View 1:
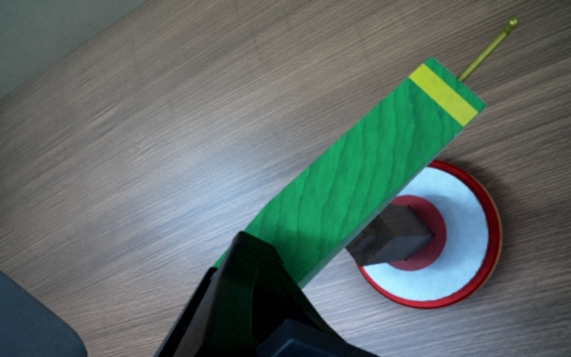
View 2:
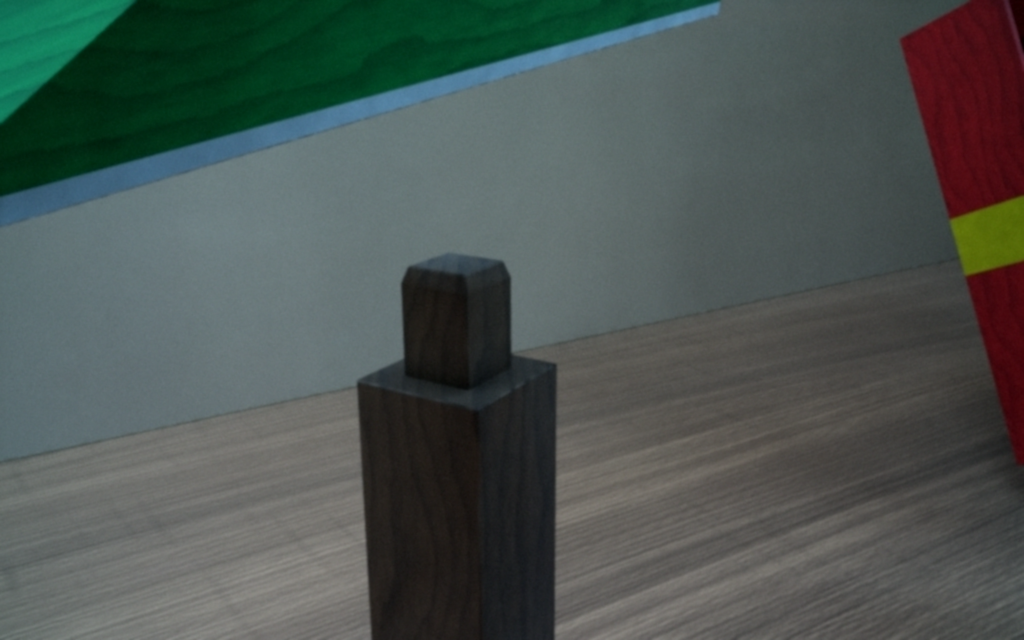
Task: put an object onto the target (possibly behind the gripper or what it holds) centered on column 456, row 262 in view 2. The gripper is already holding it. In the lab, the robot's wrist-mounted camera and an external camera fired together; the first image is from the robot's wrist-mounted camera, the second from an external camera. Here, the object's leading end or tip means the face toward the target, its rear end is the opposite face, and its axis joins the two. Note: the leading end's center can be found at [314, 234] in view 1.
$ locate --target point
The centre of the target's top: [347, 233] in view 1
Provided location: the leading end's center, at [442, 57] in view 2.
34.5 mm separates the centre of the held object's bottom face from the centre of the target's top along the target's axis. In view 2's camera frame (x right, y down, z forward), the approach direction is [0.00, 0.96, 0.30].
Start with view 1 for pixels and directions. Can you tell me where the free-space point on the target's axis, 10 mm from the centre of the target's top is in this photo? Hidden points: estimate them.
[339, 233]
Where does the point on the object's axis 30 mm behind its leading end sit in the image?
[285, 251]
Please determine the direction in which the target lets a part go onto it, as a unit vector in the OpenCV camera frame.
[0.49, 0.10, 0.86]
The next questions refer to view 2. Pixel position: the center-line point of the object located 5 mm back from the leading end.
[445, 26]
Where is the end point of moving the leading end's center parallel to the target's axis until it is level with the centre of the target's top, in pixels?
[447, 264]
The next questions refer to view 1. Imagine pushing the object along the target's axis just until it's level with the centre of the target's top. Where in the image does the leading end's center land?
[344, 234]
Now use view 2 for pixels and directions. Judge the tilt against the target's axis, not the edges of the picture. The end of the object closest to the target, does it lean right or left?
It leans left.
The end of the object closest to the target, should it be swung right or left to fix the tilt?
It should be swung right.
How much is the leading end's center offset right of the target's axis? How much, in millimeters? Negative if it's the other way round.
-1.5
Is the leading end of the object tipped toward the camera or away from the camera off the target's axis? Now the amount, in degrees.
Away, 12°
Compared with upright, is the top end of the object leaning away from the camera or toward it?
toward
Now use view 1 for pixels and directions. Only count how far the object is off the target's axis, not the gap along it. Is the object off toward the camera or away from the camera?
away from the camera
